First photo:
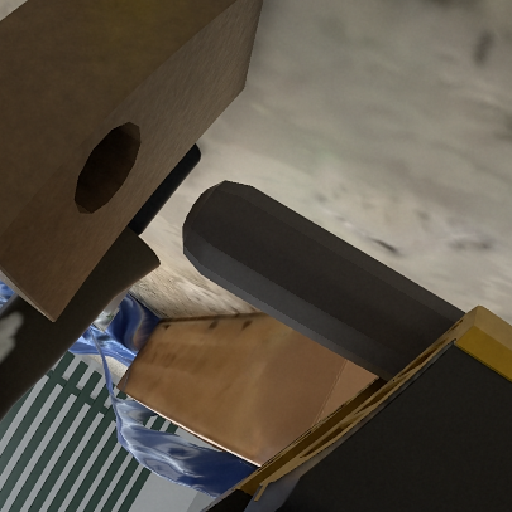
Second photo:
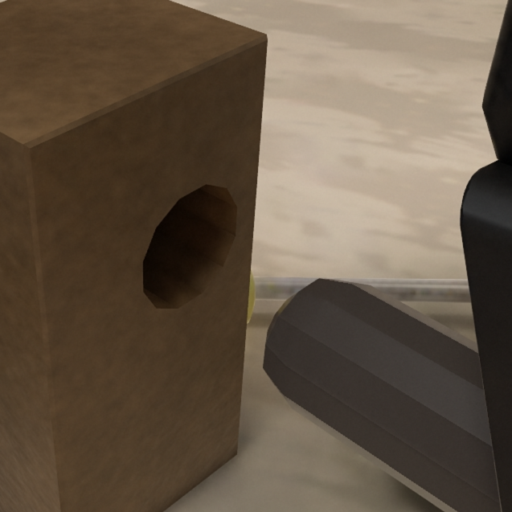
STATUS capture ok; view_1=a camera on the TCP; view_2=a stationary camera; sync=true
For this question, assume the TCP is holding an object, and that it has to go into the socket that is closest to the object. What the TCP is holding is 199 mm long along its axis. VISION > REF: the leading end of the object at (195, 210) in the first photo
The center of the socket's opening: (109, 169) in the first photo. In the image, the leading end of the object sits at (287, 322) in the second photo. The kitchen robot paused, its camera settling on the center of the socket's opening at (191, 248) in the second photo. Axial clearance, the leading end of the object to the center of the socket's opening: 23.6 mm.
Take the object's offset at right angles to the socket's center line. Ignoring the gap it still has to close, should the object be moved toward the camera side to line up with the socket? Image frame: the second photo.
Yes

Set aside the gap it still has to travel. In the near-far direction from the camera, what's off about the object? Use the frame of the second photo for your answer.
It's too far from the camera.

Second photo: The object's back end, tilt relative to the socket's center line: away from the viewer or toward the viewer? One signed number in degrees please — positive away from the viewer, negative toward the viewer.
0.6
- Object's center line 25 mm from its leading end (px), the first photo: (287, 265)
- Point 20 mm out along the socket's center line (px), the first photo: (175, 211)
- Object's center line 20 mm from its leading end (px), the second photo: (387, 380)
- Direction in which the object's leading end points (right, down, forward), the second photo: [-0.67, -0.45, 0.59]
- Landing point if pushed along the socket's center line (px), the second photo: (187, 264)
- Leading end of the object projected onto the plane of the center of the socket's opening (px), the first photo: (117, 162)
